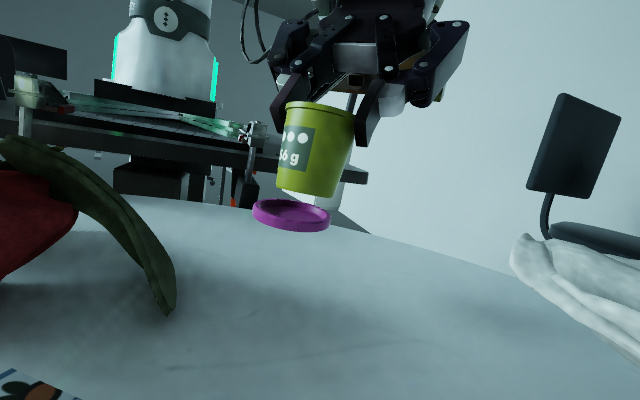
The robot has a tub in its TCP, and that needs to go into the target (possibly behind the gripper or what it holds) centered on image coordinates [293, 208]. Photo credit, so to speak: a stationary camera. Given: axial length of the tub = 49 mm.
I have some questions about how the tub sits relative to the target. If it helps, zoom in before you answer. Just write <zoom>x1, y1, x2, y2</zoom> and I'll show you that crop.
<zoom>210, 80, 380, 250</zoom>
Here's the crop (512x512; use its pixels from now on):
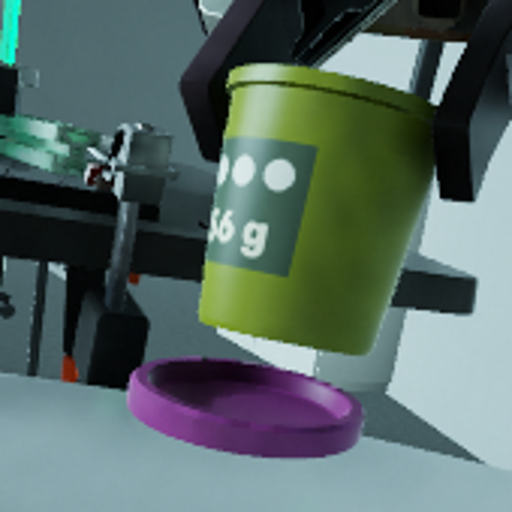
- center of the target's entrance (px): (251, 388)
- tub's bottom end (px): (285, 337)
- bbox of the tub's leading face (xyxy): [197, 319, 372, 356]
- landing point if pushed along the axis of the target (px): (275, 393)
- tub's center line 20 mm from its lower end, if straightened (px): (302, 242)
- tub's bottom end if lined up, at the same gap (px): (260, 332)
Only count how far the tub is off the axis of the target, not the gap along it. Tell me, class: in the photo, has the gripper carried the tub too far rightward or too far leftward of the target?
It has carried it too far rightward.
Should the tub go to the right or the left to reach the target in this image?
The left
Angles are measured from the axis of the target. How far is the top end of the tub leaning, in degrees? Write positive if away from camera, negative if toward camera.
+8°
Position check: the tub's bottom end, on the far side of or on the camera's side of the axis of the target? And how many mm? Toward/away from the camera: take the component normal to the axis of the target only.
Unclear from this view: somewhere between 8.0 mm to the camera's side and 3.0 mm to the far side. I'd look again from closer, or from another side.
